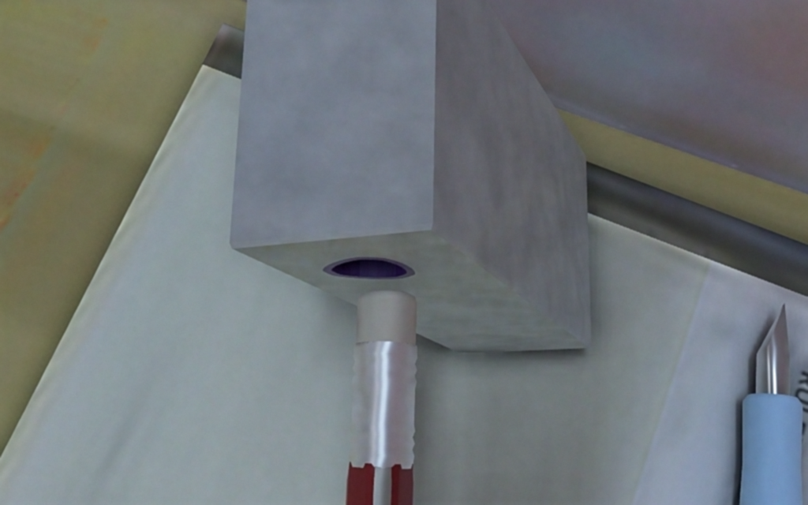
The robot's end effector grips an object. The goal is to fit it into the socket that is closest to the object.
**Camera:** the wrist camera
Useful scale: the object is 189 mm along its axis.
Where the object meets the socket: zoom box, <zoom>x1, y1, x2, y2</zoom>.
<zoom>290, 170, 590, 470</zoom>
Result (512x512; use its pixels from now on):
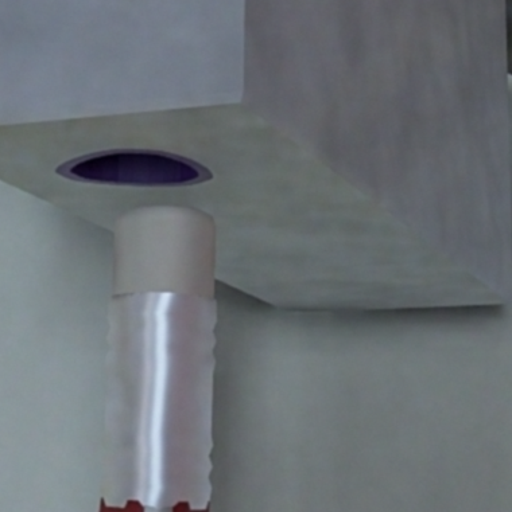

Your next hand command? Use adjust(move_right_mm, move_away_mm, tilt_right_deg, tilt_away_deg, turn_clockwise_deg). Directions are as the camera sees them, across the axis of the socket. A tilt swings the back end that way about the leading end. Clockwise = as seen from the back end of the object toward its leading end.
adjust(-2.2, 0.1, 1, -4, 0)
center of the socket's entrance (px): (135, 169)
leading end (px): (166, 209)
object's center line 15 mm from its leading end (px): (158, 439)
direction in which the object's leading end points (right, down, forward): [0.03, -0.98, 0.19]
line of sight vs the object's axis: 82°
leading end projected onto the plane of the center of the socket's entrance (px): (167, 170)
